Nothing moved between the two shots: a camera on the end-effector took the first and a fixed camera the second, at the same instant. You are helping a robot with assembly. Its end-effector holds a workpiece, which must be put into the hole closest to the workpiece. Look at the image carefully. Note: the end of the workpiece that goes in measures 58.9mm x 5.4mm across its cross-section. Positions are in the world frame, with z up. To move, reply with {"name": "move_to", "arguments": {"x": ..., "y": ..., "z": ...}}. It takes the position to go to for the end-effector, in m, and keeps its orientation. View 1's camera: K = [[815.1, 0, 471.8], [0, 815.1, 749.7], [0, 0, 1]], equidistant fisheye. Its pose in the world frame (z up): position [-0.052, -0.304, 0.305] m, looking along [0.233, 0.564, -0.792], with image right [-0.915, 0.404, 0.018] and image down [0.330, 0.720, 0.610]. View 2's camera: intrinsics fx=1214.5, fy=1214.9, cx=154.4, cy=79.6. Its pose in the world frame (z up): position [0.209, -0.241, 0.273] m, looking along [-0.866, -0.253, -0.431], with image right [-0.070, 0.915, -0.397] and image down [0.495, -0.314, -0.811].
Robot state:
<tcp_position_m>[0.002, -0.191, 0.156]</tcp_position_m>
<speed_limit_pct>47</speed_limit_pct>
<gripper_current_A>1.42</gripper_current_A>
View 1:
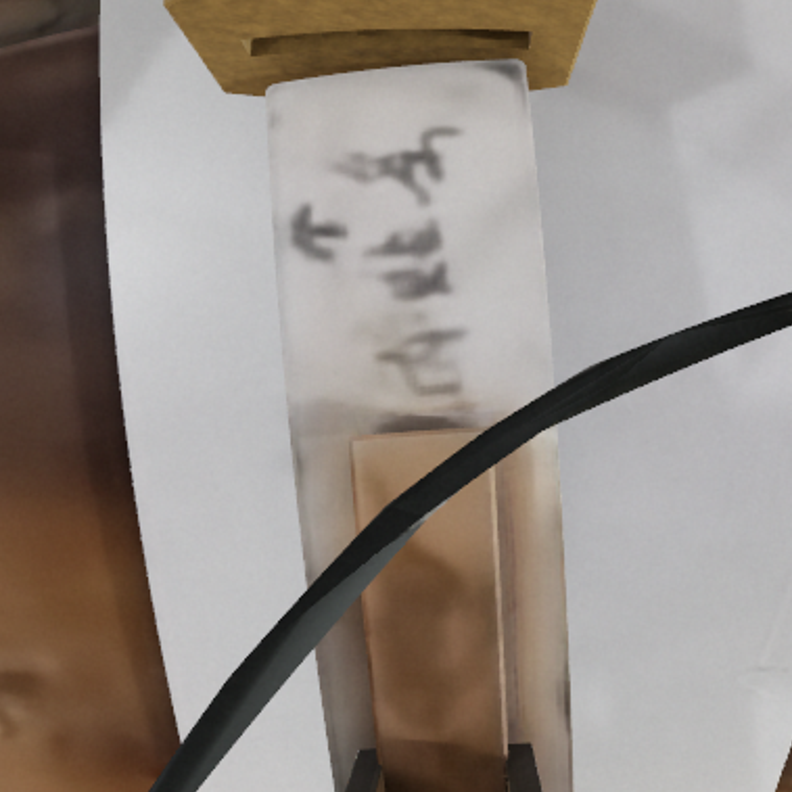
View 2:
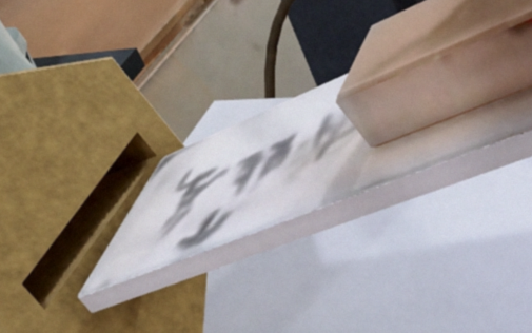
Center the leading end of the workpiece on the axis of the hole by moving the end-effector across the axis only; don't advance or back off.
{"name": "move_to", "arguments": {"x": 0.002, "y": -0.194, "z": 0.164}}
